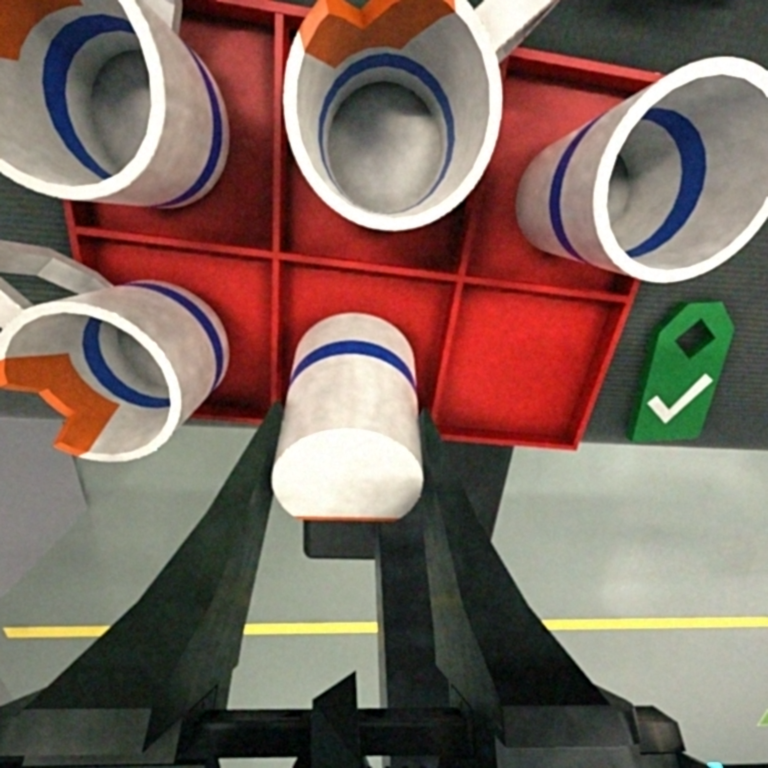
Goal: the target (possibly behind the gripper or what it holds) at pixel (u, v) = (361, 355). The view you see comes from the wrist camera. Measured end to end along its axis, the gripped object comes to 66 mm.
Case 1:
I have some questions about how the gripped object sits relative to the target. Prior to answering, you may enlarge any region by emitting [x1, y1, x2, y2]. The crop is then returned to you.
[180, 160, 560, 540]
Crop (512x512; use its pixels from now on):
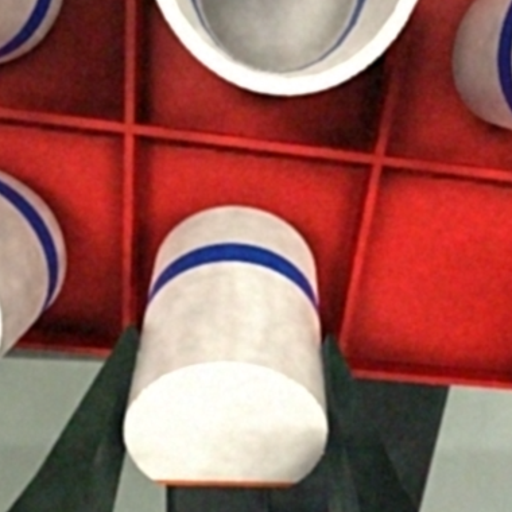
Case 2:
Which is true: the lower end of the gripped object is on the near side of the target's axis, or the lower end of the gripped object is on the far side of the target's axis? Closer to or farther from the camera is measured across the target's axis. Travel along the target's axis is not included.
far side
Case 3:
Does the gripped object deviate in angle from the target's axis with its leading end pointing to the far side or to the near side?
near side
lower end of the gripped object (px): [235, 280]
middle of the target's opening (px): [244, 263]
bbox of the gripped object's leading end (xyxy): [155, 206, 315, 342]
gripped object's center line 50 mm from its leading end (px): [229, 388]
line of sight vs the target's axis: 18°
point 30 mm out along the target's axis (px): [243, 296]
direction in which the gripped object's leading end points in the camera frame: [-0.03, -0.56, 0.83]
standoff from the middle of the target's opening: 9.1 mm
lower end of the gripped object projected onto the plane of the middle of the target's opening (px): [236, 271]
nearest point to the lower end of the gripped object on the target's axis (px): [243, 272]
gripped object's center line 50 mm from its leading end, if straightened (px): [231, 355]
